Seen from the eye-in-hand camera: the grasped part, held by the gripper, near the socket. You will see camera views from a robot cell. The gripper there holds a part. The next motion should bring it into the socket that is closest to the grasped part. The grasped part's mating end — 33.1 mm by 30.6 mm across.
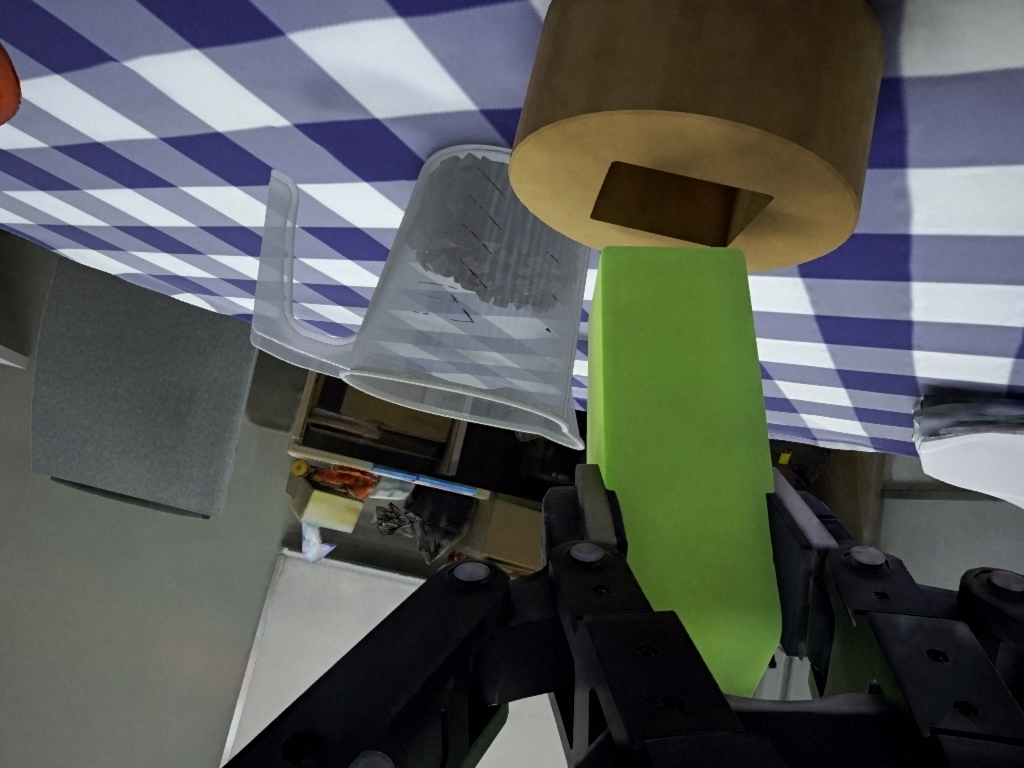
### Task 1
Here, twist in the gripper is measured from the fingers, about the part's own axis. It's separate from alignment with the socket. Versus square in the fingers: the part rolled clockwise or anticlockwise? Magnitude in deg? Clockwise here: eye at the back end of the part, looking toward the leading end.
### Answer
0 degrees
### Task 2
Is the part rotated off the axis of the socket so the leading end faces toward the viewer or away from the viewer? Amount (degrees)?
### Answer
13 degrees away
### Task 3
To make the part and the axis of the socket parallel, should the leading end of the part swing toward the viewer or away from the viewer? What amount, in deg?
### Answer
13 degrees toward
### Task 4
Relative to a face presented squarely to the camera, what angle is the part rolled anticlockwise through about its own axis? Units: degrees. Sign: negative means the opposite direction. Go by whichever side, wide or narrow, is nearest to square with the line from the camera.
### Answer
-12
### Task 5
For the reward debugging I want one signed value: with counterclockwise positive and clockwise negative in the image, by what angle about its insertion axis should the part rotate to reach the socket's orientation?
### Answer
-3°
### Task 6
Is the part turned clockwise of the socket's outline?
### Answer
No.
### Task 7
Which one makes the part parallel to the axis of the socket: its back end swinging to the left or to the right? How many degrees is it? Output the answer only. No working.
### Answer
13 degrees left
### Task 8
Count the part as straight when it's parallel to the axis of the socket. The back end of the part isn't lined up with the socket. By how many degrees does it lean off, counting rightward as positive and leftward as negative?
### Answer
+13°
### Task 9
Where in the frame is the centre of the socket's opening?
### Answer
(674, 208)
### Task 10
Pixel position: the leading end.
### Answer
(661, 277)
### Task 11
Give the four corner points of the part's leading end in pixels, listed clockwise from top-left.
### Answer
(603, 240), (741, 243), (710, 310), (590, 307)
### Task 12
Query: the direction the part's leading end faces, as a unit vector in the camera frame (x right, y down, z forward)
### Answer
[0.02, -0.91, 0.42]
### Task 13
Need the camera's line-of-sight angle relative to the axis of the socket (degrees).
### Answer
65
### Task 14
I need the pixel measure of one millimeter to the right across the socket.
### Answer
4.2
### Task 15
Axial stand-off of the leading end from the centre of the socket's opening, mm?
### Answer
17.8 mm
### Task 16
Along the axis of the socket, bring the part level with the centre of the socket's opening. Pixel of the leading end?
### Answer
(675, 209)
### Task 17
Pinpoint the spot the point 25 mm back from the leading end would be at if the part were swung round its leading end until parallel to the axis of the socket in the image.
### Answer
(640, 377)
